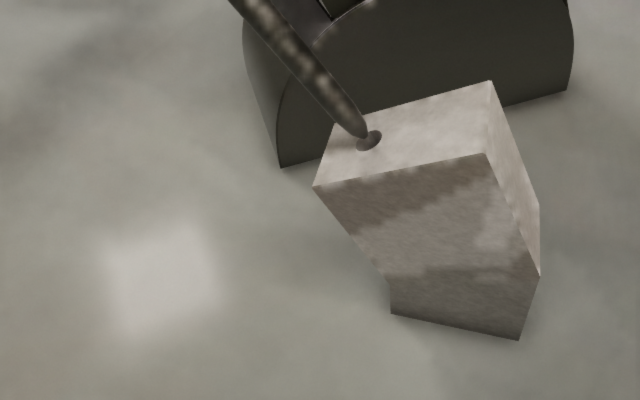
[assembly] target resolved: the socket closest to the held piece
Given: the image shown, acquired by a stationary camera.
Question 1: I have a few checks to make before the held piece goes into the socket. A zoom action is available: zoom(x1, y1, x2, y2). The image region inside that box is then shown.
zoom(300, 60, 410, 170)
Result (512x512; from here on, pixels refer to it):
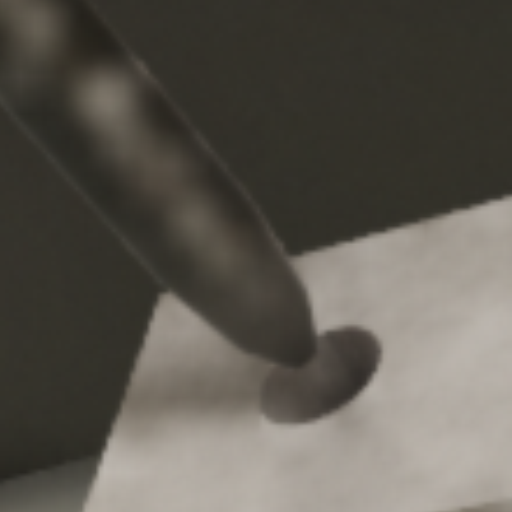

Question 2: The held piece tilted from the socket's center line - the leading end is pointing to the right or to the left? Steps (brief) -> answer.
Leading end at [307, 360]
20 mm back along its center line: [114, 134]
If it were straight, that would be at [154, 122]
The difference has a component of 40.0 px to the left
At about 17.0 px/mm, that's 40.0 / 17.0 = 2.4 mm
Its rear end leans asin(2.4 / 20) = 7° that way, so its leading end points to the right
Answer: right

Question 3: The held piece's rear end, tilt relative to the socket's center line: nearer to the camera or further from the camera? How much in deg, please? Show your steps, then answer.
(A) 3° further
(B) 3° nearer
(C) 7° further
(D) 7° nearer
If it were straight, the held piece would be seen about 56° from end-on
It's seen about 63° from end-on
Its rear end leans 63 - 56 = 7° further from the camera, so its leading end points nearer to the camera
Answer: C
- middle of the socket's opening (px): [319, 375]
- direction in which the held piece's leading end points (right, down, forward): [0.62, 0.61, 0.48]
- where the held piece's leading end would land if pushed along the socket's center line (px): [317, 376]
